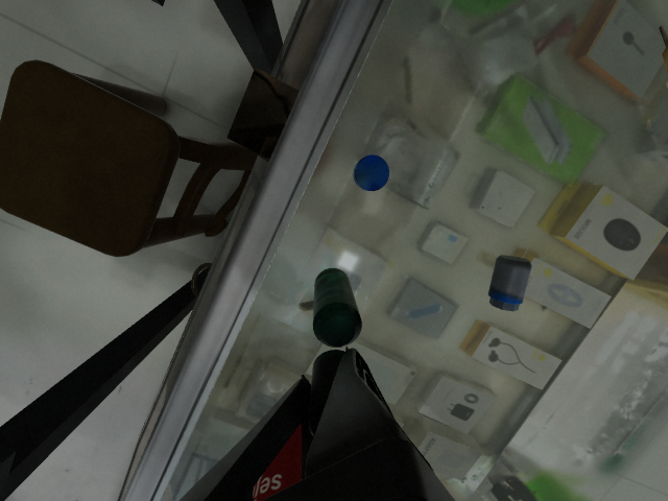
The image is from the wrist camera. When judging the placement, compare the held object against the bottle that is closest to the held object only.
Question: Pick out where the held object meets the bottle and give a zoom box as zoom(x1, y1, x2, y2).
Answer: zoom(270, 280, 400, 410)
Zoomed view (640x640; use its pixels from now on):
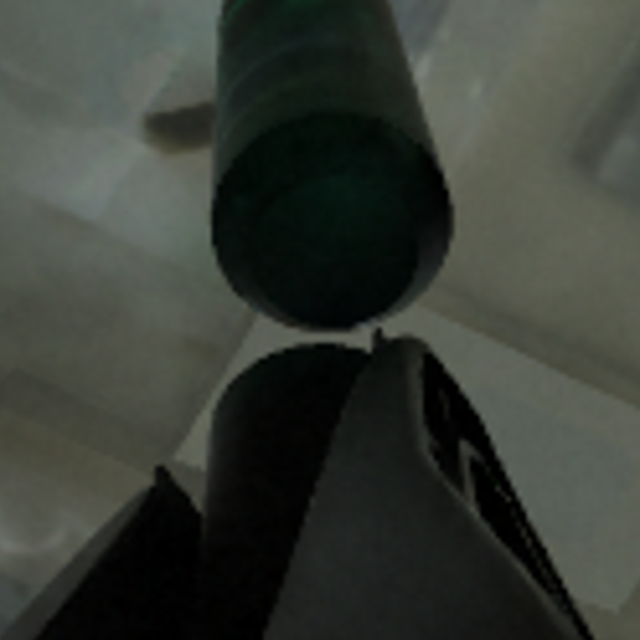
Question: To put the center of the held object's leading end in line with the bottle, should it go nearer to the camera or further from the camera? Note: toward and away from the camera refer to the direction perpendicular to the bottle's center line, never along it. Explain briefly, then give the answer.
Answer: Leading end at [320, 439], bottle at [336, 253]
Gap along the axis ≈ 28.1 mm
Pushed straight on, it lands at [306, 286]
Its miss has a component of 29.9 px further from the camera
Scale that way ≈ 7.99 px/mm
Offset = 29.9 / 7.99 = 3.7 mm
So: Nearer
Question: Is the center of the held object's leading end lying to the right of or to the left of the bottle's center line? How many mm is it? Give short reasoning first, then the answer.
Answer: Leading end at [320, 439], bottle at [336, 253]
Gap along the axis ≈ 28.1 mm
Pushed straight on, it lands at [306, 286]
Its miss has a component of 33.2 px to the left
Scale that way ≈ 8.87 px/mm
Offset = 33.2 / 8.87 = 3.7 mm
So: Left, 3.7 mm
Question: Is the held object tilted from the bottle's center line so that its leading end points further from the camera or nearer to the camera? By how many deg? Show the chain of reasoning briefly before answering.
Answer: Leading end at [320, 439]
10 mm back along its center line: [323, 513]
If it were straight, that would be at [326, 509]
The difference has a component of 4.2 px further from the camera
At about 9.87 px/mm, that's 4.2 / 9.87 = 0.4 mm
Its rear end leans asin(0.4 / 10) = 2° that way, so its leading end points nearer to the camera
So: Nearer, 2°
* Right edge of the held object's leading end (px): [431, 428]
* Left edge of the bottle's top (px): [246, 263]
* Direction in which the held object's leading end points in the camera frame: [-0.02, -0.27, 0.96]
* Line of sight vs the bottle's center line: 29°
